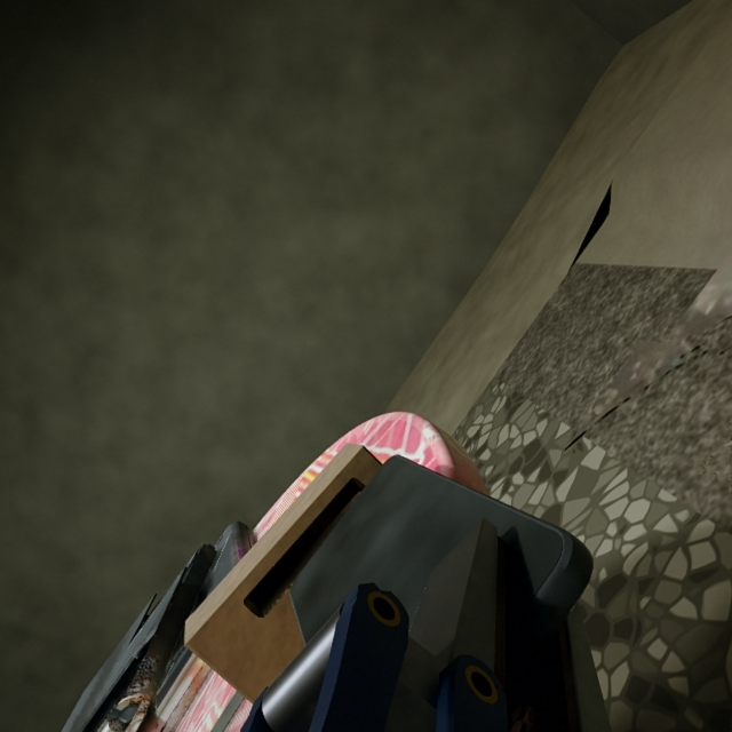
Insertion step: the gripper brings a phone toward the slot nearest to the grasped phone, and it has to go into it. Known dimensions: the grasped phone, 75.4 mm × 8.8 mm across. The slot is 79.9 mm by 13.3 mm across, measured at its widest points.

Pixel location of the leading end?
(347, 524)

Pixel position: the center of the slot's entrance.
(308, 546)

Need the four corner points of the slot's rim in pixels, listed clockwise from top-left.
(354, 474), (373, 492), (261, 620), (240, 602)

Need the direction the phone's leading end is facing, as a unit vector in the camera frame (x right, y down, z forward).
[-0.21, 0.02, 0.98]

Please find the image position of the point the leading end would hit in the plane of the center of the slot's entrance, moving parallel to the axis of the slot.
(331, 513)

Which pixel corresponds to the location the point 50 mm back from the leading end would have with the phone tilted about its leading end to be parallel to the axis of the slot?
(377, 544)

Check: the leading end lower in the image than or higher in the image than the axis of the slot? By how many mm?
higher, 15.3 mm

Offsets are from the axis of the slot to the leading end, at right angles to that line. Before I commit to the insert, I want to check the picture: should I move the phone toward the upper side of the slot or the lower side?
Move it toward the lower side in the picture.

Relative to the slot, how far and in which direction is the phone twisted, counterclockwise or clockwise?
It's twisted 5° counterclockwise.

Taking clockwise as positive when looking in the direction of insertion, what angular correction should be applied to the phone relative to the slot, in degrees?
5°

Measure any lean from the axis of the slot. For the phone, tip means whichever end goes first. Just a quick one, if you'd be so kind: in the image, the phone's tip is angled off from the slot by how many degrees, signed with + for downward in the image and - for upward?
-4°

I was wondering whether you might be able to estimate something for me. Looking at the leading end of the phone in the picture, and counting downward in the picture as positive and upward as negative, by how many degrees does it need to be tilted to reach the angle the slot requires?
+4°

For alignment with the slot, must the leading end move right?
no

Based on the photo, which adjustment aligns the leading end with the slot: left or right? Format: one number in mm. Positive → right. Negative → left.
-11.2

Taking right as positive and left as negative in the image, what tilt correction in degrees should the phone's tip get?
-2°

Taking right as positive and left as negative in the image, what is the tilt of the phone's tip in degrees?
2°
